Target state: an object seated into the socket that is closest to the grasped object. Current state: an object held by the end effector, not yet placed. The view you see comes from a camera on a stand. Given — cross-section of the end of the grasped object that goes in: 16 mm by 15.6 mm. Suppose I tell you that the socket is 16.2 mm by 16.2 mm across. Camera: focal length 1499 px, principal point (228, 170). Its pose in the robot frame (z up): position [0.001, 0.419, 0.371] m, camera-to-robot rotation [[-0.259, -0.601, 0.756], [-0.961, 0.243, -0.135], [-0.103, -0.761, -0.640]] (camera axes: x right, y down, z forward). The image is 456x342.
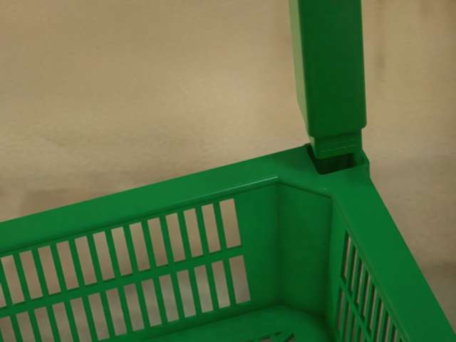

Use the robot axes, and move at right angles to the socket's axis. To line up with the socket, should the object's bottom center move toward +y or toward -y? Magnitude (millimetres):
0.7 mm -y

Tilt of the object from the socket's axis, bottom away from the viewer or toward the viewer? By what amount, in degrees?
4° away

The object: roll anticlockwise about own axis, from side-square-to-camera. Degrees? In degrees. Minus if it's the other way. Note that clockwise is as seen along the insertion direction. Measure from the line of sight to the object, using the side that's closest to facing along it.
+11

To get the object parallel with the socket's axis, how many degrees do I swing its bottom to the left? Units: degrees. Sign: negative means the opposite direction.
0

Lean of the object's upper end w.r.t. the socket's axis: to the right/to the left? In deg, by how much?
0°

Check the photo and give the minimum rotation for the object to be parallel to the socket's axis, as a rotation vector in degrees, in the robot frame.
[1, 4, 0]

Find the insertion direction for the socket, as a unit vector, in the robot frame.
[0.00, 0.00, -1.00]

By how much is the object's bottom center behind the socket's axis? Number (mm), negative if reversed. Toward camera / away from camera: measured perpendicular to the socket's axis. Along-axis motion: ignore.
-2.9

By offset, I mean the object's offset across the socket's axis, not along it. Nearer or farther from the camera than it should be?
nearer

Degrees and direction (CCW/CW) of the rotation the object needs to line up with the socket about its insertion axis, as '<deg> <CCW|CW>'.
5 CCW

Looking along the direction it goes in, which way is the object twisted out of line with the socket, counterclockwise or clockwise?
It's twisted 5° clockwise out of line.

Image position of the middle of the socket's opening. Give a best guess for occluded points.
(335, 154)

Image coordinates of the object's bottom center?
(334, 139)

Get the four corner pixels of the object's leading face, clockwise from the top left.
(305, 128), (351, 119), (363, 150), (316, 160)

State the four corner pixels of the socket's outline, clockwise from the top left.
(304, 146), (350, 134), (366, 163), (319, 175)

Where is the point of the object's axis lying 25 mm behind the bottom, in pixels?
(330, 81)

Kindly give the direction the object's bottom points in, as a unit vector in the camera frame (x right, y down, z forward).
[0.10, 0.72, 0.69]

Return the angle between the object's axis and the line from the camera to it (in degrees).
47

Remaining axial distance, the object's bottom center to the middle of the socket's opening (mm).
8.8 mm

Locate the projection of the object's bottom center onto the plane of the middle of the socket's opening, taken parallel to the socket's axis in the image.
(335, 160)

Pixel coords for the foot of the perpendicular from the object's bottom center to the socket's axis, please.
(333, 134)
